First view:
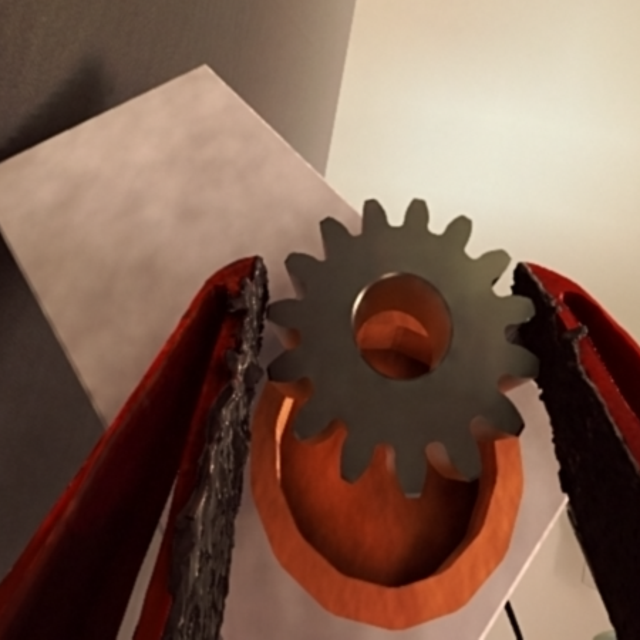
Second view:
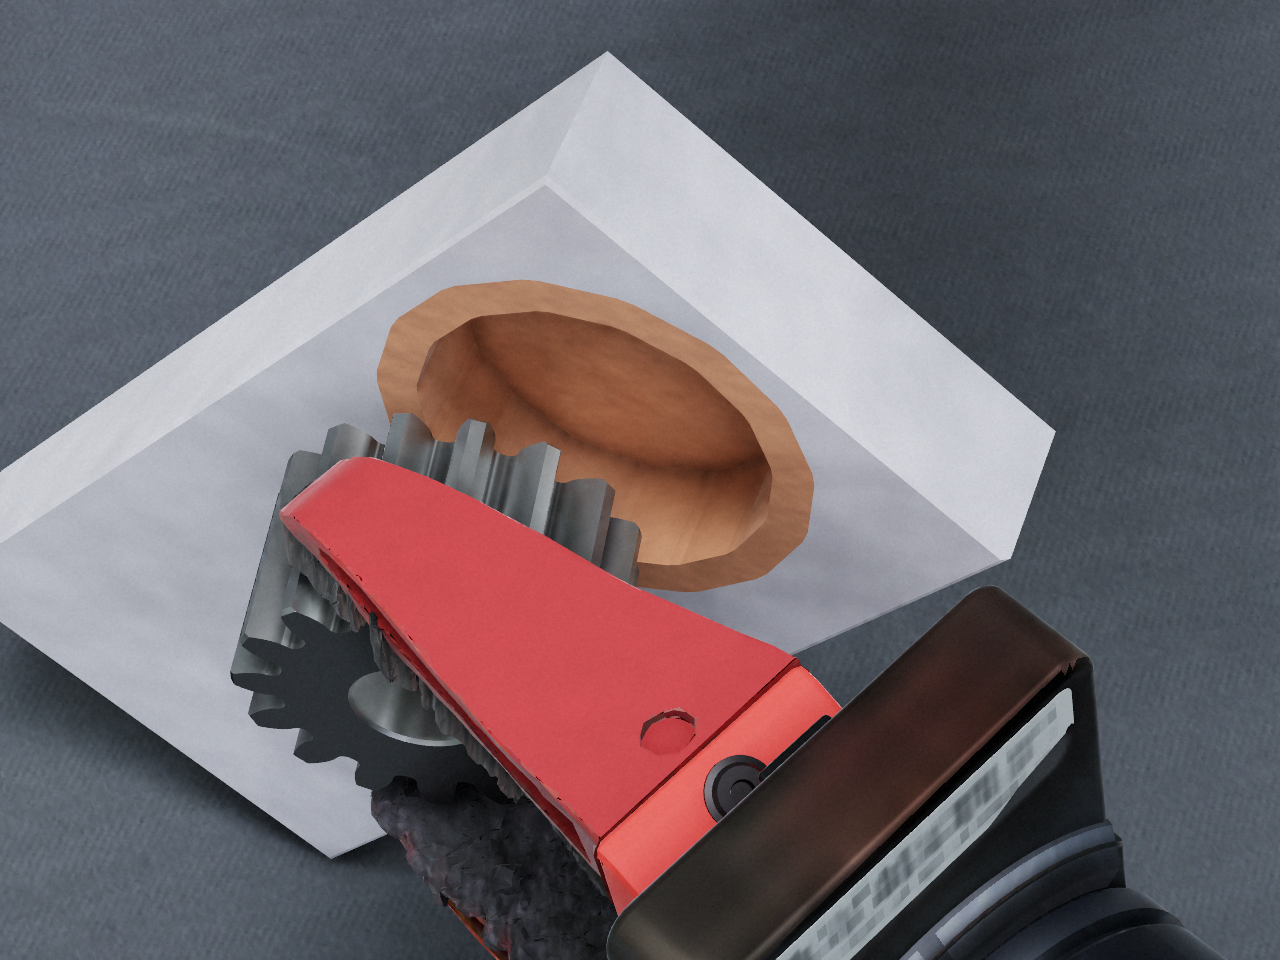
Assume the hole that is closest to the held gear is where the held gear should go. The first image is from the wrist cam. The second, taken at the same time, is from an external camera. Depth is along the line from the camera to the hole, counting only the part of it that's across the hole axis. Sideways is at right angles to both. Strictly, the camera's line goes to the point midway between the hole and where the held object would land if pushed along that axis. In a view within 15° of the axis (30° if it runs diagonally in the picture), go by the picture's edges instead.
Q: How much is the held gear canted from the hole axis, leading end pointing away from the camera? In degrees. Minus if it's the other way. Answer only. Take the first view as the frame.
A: 10

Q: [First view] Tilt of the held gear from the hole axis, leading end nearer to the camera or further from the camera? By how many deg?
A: Further, 10°

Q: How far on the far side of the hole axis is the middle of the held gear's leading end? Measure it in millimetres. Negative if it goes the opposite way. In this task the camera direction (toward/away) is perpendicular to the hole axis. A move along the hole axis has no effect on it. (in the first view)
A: 10

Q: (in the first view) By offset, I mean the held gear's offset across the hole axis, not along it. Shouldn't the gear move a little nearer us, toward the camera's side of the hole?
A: Yes

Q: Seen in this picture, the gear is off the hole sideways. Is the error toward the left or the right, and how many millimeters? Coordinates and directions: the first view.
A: Toward the left, 5 mm

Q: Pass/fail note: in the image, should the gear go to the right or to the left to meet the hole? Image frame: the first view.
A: To the right
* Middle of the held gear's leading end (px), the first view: (393, 352)
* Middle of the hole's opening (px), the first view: (387, 436)
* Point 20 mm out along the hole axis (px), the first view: (400, 408)
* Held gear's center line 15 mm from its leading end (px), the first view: (398, 336)
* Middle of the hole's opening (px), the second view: (593, 442)
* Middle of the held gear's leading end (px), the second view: (461, 522)
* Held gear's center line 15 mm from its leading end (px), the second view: (435, 631)
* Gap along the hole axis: 15 mm
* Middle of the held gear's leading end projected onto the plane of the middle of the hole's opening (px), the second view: (506, 427)
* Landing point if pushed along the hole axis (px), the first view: (384, 376)
